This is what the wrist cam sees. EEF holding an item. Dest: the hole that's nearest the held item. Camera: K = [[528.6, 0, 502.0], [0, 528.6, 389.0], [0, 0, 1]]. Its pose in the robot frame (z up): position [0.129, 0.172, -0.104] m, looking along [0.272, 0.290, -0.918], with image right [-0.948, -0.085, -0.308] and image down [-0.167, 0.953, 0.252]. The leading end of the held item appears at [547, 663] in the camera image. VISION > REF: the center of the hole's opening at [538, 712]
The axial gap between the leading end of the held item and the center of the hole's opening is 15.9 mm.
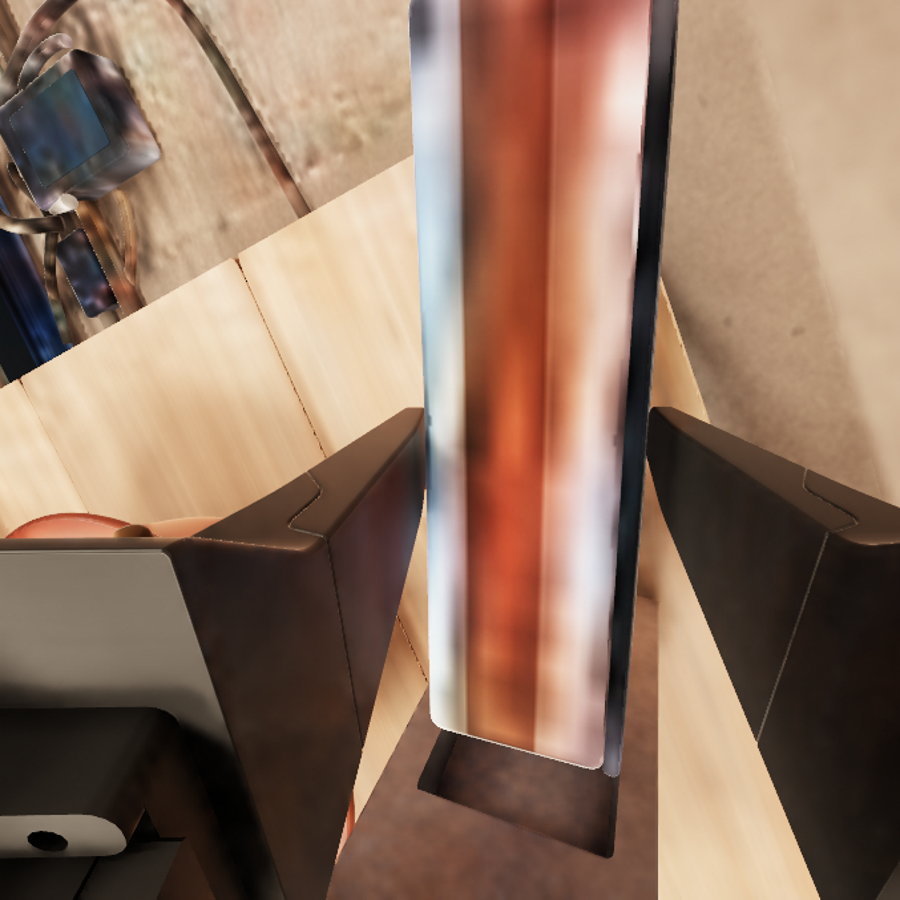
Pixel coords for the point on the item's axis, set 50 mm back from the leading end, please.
[553, 475]

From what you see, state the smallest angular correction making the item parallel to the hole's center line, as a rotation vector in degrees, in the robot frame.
[-2, 0, -5]

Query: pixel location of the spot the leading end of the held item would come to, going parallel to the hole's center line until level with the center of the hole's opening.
[541, 712]

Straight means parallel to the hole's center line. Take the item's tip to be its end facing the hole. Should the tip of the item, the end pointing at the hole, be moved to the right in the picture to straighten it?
No

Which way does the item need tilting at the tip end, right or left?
Left

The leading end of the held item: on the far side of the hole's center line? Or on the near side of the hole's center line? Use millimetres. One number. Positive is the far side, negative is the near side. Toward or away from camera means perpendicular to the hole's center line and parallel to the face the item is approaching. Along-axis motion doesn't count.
0.2

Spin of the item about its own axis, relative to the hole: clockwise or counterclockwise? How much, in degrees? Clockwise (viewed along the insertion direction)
Clockwise, 1°

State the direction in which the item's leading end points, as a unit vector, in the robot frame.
[-0.09, 1.00, 0.03]

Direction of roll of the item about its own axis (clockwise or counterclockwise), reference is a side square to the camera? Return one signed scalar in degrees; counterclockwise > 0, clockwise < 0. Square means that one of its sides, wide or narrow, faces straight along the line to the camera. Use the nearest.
-11

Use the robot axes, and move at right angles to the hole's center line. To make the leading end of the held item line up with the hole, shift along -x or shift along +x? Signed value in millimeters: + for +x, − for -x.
0.7

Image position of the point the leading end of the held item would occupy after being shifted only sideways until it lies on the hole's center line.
[544, 662]

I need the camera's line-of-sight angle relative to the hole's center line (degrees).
42°

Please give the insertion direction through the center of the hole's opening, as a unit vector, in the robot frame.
[0.00, 1.00, 0.00]

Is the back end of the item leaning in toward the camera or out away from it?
away

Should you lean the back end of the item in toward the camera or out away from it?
toward

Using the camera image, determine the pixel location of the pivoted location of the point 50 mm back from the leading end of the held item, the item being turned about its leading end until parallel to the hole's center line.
[572, 480]
